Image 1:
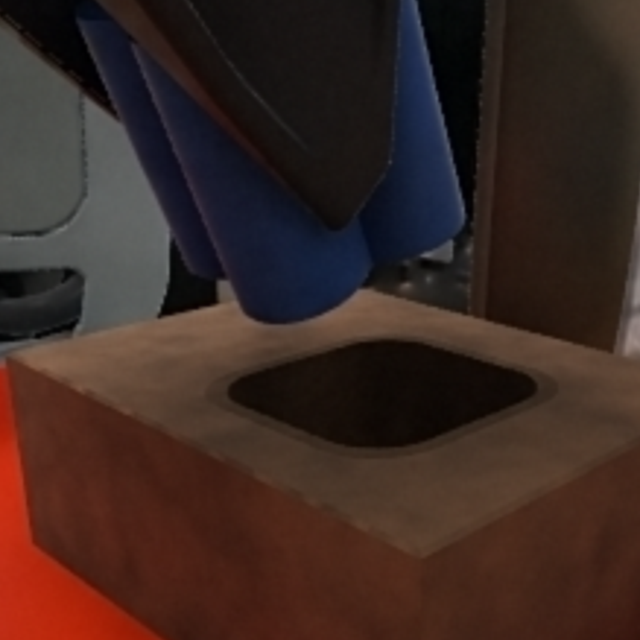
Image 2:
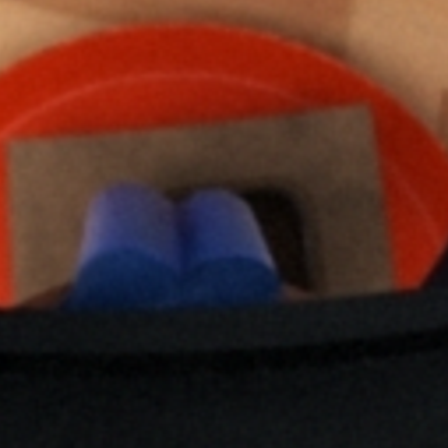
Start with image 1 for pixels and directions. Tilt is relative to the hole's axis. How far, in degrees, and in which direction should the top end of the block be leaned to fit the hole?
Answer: 13.9° to the right

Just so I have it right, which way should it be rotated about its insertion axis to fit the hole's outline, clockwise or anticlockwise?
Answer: Anticlockwise

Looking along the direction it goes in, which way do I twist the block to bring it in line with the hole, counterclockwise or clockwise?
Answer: Twist it 11.4° counterclockwise.

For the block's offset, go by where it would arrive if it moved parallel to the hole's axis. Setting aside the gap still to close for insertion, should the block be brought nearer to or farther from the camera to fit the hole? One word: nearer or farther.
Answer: nearer

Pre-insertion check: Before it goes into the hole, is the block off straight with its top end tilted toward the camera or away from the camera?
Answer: Its top end is tilted 18.1° toward the camera.

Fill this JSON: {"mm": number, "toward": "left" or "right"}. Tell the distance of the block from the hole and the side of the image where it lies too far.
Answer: {"mm": 8.1, "toward": "left"}
